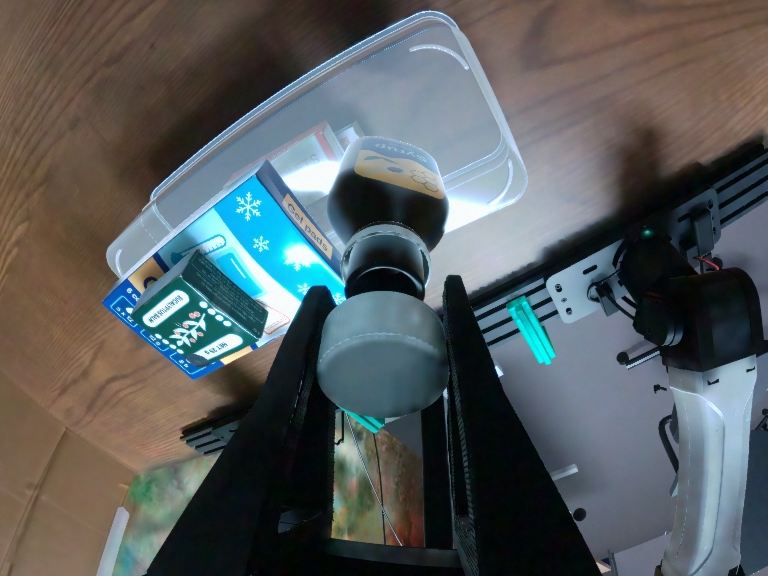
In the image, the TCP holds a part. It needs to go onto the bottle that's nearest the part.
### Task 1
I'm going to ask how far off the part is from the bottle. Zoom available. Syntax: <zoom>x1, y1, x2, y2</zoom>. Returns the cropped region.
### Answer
<zoom>270, 180, 500, 410</zoom>
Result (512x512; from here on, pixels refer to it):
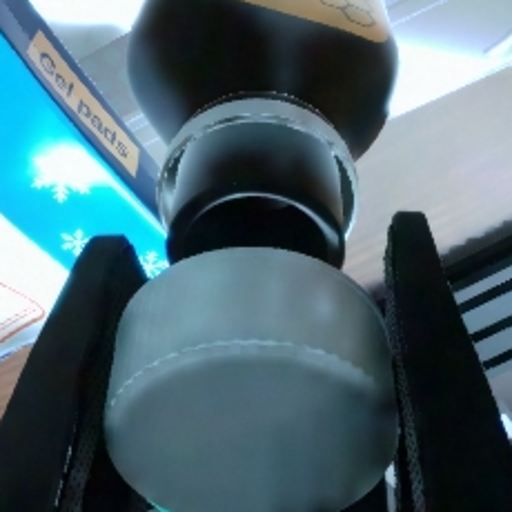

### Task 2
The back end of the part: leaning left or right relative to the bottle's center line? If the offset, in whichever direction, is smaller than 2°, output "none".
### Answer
none

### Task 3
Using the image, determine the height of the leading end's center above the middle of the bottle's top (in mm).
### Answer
24.4

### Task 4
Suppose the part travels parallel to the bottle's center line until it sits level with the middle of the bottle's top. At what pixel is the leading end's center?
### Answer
(258, 225)

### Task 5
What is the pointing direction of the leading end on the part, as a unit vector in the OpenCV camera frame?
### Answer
[0.01, -0.59, 0.80]

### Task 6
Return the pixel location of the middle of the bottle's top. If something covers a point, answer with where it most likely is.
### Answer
(255, 255)

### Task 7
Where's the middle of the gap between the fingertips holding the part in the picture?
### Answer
(258, 245)

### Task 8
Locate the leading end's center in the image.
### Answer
(252, 355)

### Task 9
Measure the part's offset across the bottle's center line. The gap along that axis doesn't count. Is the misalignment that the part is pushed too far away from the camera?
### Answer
No

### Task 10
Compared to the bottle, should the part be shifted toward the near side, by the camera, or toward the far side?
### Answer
Toward the far side, 5.2 mm.

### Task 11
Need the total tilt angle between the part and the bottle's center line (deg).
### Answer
1
